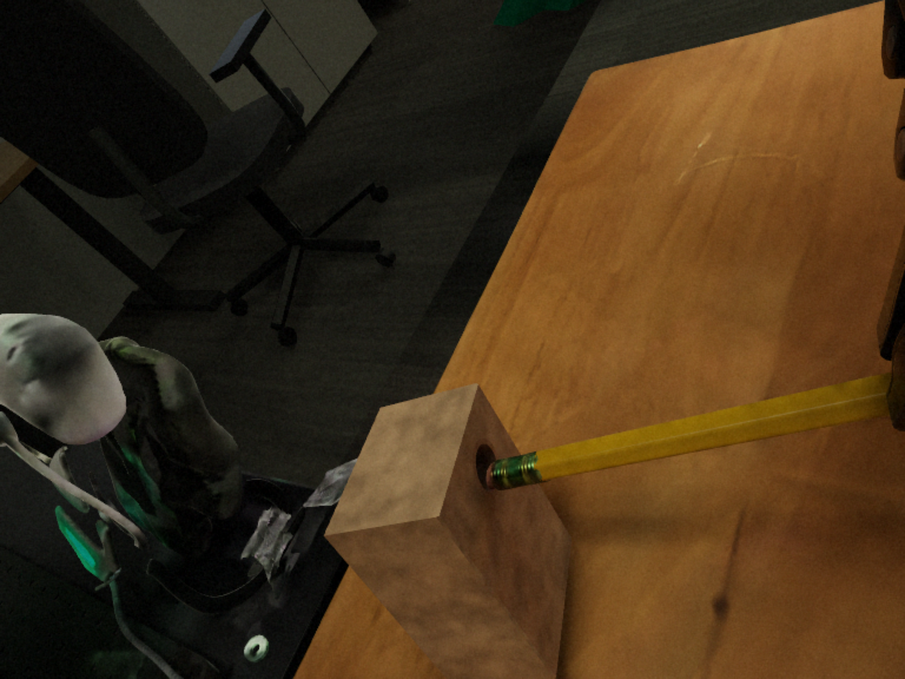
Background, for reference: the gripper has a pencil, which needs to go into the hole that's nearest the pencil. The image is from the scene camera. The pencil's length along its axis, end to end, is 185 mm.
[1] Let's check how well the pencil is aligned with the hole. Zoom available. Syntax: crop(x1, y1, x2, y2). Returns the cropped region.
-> crop(450, 380, 620, 550)
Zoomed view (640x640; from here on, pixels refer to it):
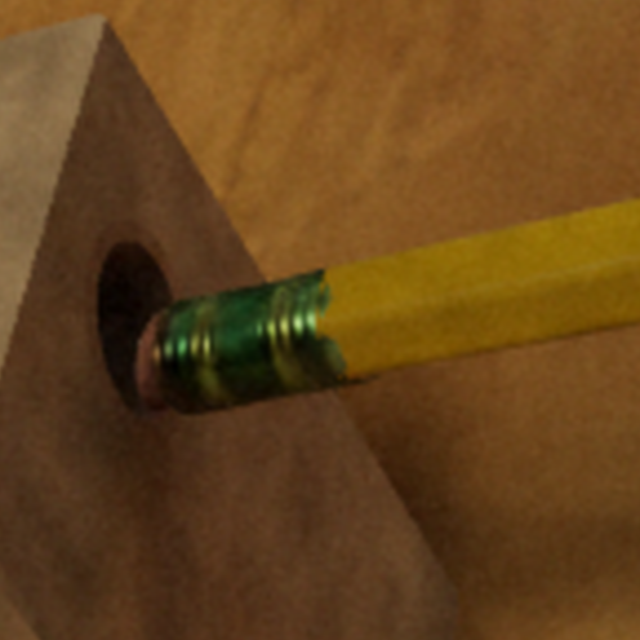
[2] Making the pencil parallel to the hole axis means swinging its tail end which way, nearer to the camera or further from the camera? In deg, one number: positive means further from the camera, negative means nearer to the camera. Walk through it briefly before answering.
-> If it were straight, the pencil would be seen about 64° from end-on
It's seen about 51° from end-on
Its tail end leans 64 - 51 = 13° nearer to the camera, so its leading end points further from the camera
Answer: 13
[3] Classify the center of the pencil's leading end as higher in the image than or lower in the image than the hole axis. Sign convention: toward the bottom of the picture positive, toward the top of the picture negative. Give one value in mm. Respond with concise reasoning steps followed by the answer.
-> Leading end at (149, 366), hole at (140, 330)
Gap along the axis ≈ 0.7 mm
Pushed straight in, it lands at (141, 368)
Its miss has a component of 37.8 px toward the bottom of the picture
Scale that way ≈ 13.75 px/mm
Offset = 37.8 / 13.75 = 2.7 mm
Answer: 2.7
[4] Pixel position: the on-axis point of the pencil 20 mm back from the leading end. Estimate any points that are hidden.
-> (371, 321)
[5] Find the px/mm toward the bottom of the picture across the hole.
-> 13.7
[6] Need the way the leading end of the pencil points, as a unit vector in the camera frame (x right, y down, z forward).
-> [-0.72, 0.28, 0.63]
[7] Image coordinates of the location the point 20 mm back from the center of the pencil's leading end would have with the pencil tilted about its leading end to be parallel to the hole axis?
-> (402, 319)
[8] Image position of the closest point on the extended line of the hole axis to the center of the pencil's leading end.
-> (148, 328)
